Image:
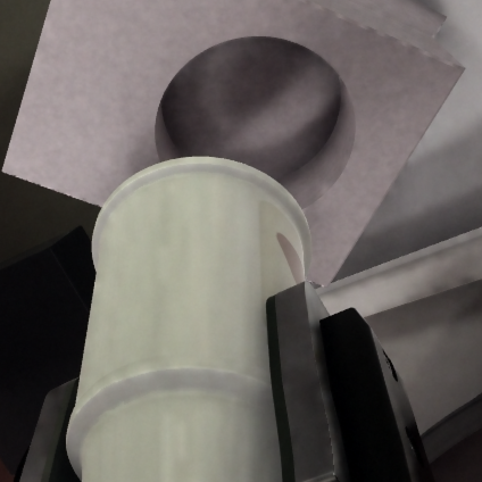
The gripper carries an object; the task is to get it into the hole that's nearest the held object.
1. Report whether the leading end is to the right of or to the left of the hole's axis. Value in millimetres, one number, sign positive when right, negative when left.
-13
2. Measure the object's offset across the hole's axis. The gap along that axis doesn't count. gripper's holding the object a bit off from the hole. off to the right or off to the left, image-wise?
to the left
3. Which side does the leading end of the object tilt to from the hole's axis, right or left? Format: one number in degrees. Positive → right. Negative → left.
+0.5
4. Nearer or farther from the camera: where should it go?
nearer
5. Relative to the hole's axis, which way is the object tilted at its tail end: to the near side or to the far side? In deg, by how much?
Far side, 4.3 degrees
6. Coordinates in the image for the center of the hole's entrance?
[254, 135]
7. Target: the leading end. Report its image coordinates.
[201, 250]
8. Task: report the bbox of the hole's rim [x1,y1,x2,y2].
[154, 36, 355, 221]
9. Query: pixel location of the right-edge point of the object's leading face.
[310, 247]
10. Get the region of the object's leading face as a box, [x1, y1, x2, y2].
[93, 155, 310, 328]
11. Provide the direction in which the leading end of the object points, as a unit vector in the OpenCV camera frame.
[0.04, -0.56, 0.83]
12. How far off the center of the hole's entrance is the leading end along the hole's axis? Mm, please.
28 mm
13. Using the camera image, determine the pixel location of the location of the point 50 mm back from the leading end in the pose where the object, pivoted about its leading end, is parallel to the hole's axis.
[194, 433]
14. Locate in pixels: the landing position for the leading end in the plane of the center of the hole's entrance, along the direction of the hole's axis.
[203, 189]
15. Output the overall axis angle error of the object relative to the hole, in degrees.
4.3 degrees
